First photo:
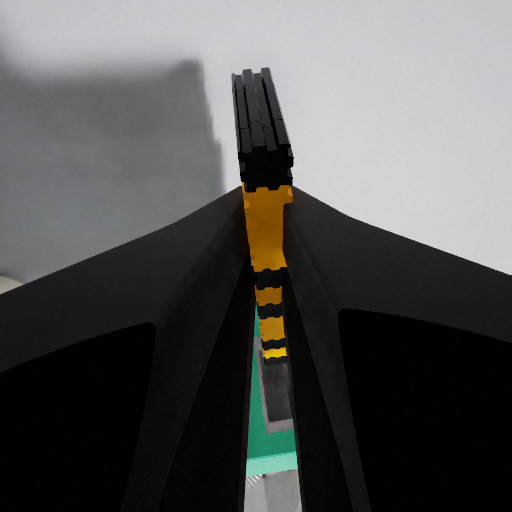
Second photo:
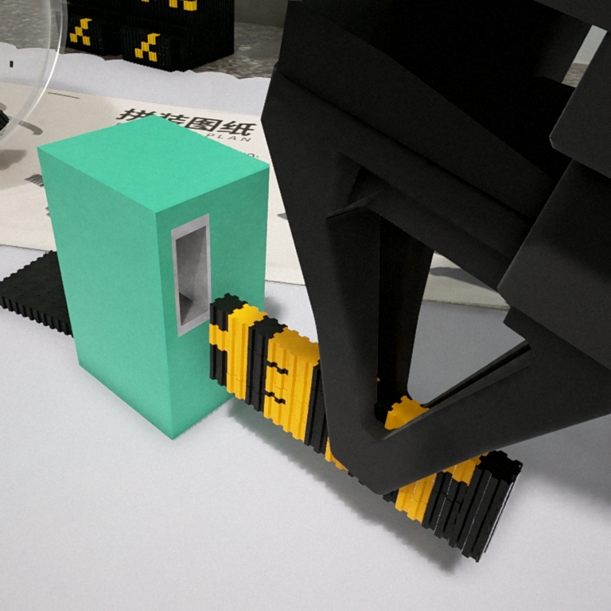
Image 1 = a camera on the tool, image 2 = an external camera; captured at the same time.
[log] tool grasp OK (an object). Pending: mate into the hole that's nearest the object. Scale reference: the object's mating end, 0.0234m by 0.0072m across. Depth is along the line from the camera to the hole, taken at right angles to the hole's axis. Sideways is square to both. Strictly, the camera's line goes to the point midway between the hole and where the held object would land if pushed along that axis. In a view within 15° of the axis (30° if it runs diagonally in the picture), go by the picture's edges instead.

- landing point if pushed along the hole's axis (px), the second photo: (192, 319)
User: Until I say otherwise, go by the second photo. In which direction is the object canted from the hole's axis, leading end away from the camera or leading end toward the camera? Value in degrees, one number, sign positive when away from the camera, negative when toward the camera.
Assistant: 1
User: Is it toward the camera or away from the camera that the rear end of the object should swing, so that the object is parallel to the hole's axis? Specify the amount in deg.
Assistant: 1° away
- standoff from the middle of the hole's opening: 9.4 mm
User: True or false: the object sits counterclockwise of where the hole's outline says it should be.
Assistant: False.
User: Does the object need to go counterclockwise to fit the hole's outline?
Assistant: Yes
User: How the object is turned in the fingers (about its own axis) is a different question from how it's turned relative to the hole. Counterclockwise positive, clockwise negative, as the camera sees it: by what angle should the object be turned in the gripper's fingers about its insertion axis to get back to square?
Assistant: -5°
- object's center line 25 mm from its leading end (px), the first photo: (269, 291)
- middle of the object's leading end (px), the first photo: (271, 331)
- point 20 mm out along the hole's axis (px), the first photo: (274, 355)
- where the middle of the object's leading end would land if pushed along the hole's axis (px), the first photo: (272, 342)
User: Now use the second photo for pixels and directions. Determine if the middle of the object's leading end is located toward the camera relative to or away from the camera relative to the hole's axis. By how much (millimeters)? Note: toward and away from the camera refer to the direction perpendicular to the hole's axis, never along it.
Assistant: 8.9 mm away
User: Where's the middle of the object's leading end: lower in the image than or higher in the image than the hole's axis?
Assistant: lower
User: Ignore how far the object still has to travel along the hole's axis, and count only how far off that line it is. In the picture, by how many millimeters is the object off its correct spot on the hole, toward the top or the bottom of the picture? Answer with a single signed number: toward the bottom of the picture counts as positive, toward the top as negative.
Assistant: +9.0 mm
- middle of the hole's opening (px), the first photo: (276, 378)
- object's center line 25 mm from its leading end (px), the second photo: (292, 383)
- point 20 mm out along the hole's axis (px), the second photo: (251, 312)
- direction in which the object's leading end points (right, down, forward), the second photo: [-0.76, -0.42, 0.50]
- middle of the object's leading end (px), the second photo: (217, 335)
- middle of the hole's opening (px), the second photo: (193, 277)
